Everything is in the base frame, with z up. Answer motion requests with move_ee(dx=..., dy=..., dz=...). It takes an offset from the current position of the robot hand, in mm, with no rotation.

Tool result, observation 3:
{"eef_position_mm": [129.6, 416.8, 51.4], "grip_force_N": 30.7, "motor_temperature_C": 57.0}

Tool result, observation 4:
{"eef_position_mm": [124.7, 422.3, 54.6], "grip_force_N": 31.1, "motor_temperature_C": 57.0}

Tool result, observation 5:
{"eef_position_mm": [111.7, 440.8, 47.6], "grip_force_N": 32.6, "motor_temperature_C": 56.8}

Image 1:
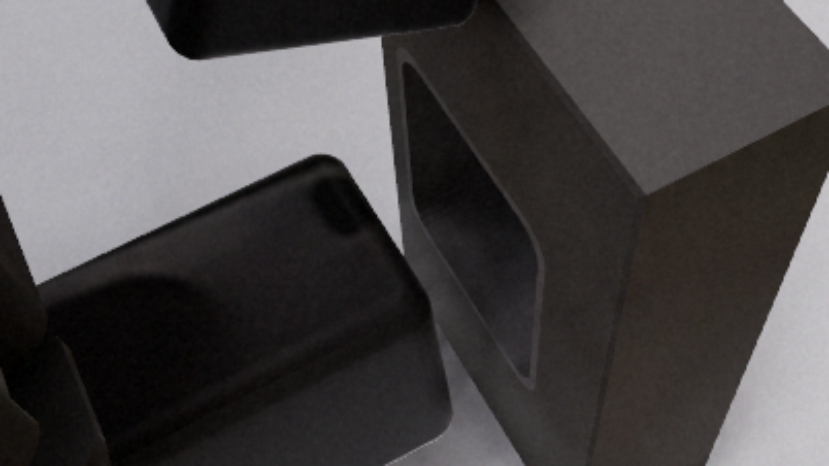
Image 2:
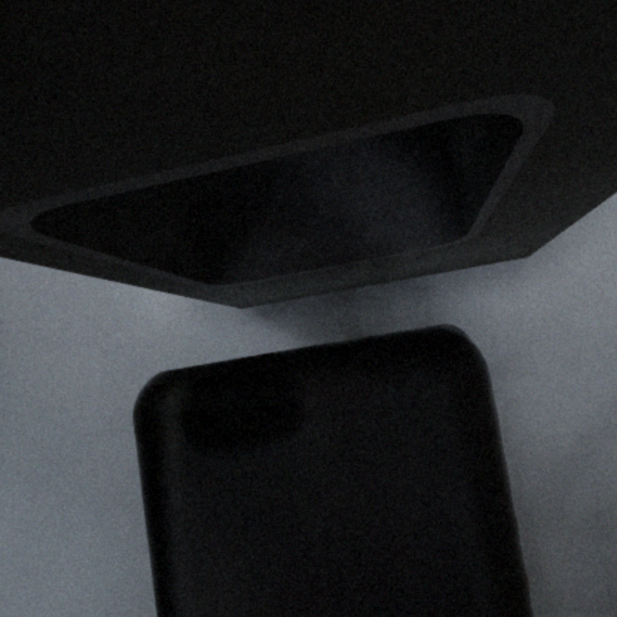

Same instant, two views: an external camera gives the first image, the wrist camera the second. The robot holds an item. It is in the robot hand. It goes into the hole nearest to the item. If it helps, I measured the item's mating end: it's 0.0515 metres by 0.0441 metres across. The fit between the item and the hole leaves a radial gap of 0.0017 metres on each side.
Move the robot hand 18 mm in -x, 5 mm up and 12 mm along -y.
move_ee(dx=-18.0, dy=-12.0, dz=5.0)
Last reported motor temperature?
56.8 C
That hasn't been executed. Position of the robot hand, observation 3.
[129.6, 416.8, 51.4]
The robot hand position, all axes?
[111.7, 440.8, 47.6]
